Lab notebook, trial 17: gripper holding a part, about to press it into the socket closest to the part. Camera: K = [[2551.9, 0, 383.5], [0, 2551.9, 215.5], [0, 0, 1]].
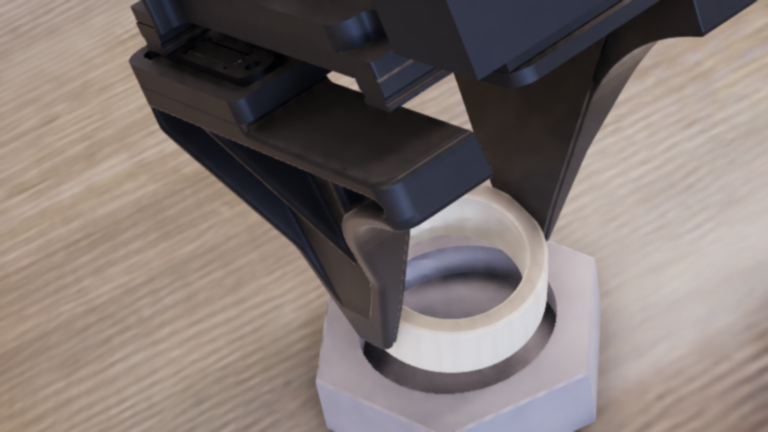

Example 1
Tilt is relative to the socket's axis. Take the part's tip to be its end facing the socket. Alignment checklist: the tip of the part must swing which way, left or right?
right

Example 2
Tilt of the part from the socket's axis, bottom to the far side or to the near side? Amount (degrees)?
9.7 degrees to the far side

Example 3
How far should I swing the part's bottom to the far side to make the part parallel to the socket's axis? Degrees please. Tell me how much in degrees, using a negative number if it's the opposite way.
-9.7
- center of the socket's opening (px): (456, 317)
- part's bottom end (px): (452, 293)
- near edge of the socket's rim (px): (470, 391)
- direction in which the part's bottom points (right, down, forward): [0.03, 0.60, 0.80]
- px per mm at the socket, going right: 4.4
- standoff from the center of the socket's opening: 7.8 mm
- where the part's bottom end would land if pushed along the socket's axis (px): (456, 317)
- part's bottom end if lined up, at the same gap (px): (452, 294)
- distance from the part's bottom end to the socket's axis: 0.0 mm
